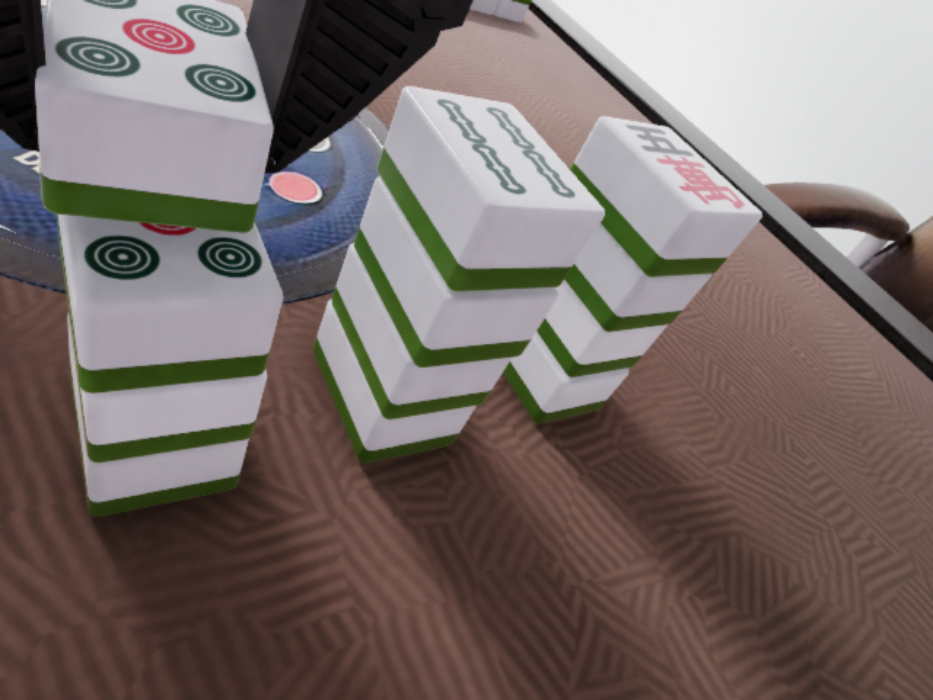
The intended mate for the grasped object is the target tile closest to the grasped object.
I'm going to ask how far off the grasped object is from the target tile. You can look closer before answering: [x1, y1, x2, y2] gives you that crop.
[0, 0, 450, 450]
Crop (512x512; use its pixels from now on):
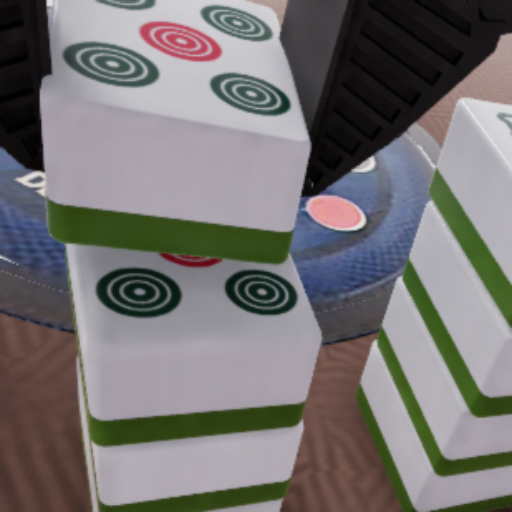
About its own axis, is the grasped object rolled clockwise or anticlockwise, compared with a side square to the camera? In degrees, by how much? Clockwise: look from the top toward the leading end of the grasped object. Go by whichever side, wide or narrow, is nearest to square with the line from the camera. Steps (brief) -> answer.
Across its leading end, its midline runs from (56, 155) to (272, 188)
Square to the camera, that would run from (57, 151) to (273, 191)
So it's rolled about 4° anticlockwise
Answer: anticlockwise, 4 degrees
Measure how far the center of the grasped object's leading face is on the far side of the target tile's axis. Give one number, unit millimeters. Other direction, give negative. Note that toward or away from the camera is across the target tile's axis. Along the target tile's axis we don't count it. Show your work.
Leading end at (172, 172), target tile at (189, 245)
Gap along the axis ≈ 4.1 mm
Pushed straight on, it lands at (171, 191)
Its miss has a component of 50.1 px further from the camera
Scale that way ≈ 3.19 px/mm
Offset = 50.1 / 3.19 = 15.7 mm
Answer: +15.7
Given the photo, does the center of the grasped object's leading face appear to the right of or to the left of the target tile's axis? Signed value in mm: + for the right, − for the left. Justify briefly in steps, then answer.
Leading end at (172, 172), target tile at (189, 245)
Gap along the axis ≈ 4.1 mm
Pushed straight on, it lands at (171, 191)
Its miss has a component of 22.3 px to the left
Scale that way ≈ 6.11 px/mm
Offset = 22.3 / 6.11 = 3.6 mm
Answer: -3.6
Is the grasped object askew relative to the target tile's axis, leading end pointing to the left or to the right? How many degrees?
left, 1 degree
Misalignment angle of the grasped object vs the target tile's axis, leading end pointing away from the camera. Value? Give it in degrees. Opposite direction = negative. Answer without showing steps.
+1
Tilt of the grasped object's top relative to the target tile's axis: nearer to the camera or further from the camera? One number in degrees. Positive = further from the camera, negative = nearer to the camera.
-1
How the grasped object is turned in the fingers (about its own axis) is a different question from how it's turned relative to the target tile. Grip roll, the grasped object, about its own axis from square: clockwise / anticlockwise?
clockwise
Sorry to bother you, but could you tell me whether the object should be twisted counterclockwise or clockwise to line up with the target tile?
Counterclockwise
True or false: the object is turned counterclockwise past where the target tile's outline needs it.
False
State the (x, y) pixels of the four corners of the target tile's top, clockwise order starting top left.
(58, 155), (261, 174), (327, 338), (86, 347)
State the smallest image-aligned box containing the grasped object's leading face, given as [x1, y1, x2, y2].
[47, 83, 288, 269]
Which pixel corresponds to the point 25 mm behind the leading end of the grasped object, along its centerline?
(181, 41)
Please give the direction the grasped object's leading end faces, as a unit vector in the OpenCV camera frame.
[-0.39, 0.66, 0.65]
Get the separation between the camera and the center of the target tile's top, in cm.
14.3 cm
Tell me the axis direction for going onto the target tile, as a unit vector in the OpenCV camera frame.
[-0.37, 0.67, 0.65]
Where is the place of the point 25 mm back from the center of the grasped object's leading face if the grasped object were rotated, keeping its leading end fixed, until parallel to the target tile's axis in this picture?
(178, 39)
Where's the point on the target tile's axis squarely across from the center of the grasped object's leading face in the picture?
(191, 226)
